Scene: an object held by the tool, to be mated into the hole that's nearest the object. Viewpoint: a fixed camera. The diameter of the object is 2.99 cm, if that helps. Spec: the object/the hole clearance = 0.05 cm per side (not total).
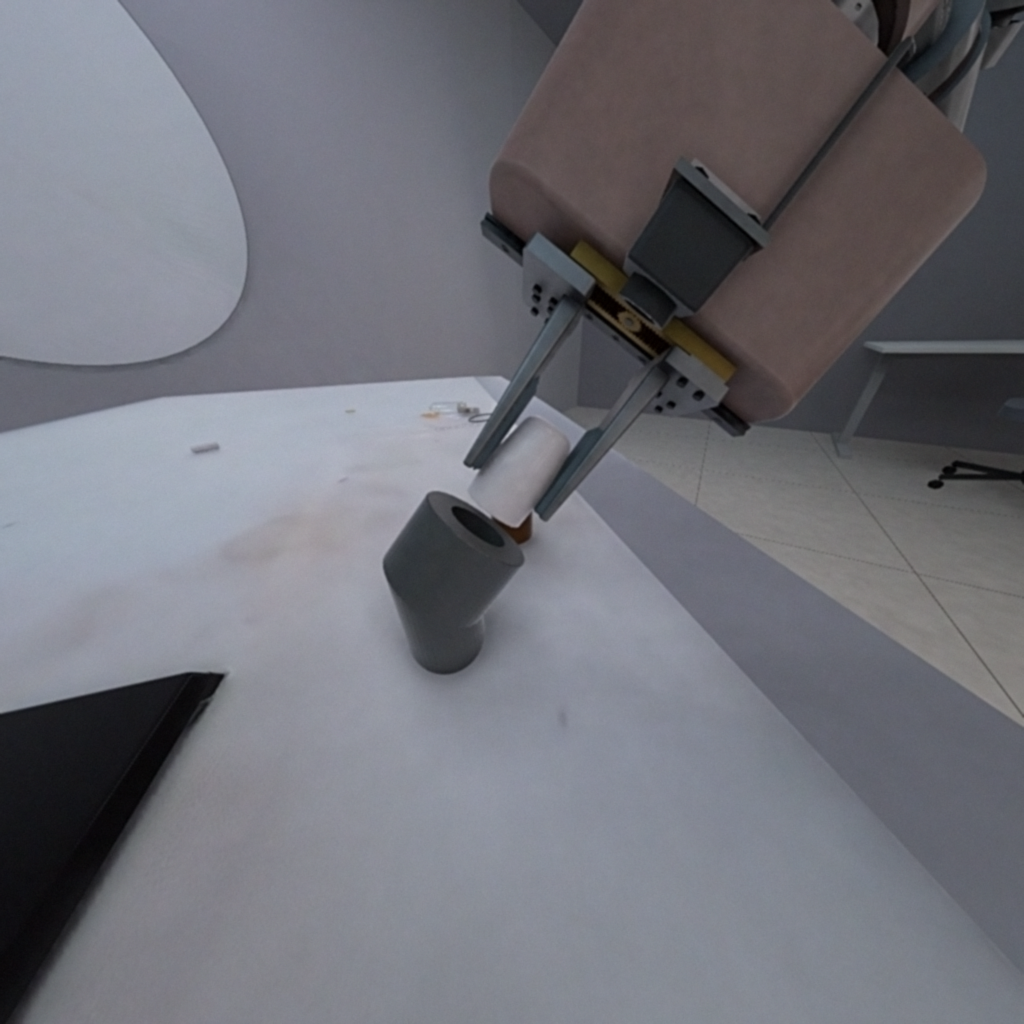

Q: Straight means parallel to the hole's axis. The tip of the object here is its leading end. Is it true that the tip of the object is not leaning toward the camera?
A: Yes

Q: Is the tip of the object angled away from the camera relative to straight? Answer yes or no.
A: yes

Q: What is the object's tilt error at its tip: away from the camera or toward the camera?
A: The tip is off by 2° away from the camera.
